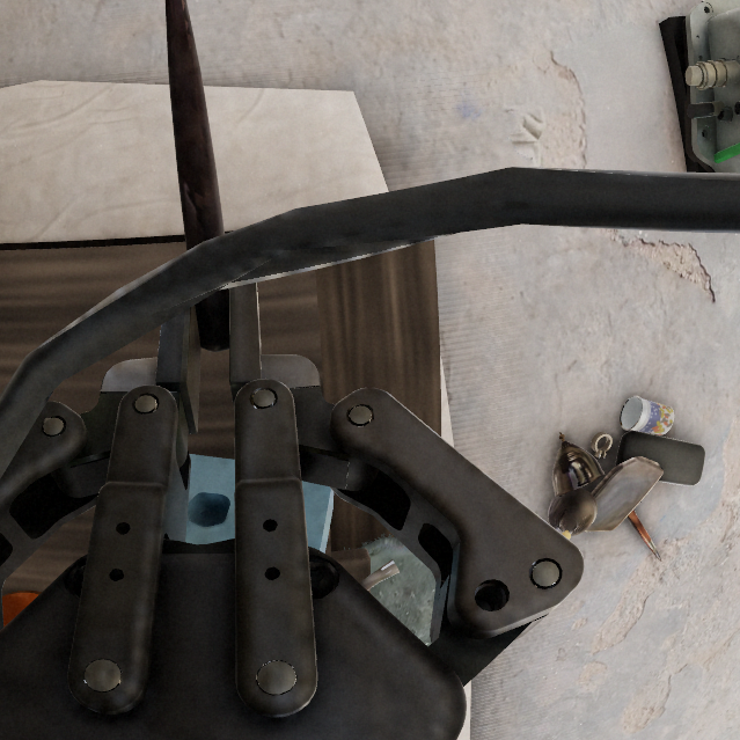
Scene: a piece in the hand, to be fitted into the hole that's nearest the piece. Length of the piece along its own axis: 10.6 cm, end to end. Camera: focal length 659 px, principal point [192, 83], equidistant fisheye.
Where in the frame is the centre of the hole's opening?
[208, 508]

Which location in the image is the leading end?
[218, 336]

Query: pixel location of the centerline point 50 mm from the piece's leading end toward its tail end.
[199, 184]

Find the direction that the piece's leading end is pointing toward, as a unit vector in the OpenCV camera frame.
[0.11, 0.89, 0.44]

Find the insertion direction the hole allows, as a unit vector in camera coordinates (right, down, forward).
[0.11, 0.95, 0.28]

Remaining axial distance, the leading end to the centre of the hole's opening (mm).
78.2 mm

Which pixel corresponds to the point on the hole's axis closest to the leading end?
[179, 337]

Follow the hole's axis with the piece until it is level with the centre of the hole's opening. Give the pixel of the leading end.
[239, 508]

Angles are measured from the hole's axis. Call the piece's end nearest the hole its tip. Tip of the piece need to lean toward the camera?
Yes

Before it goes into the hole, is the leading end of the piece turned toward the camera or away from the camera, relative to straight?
away

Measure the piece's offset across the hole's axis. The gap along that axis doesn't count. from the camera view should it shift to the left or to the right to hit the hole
to the left

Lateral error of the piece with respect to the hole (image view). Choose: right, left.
Right

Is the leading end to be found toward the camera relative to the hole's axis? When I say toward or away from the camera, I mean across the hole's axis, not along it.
yes

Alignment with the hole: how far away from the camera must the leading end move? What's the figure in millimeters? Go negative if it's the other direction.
+2.0

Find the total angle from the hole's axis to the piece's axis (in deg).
9.9 deg
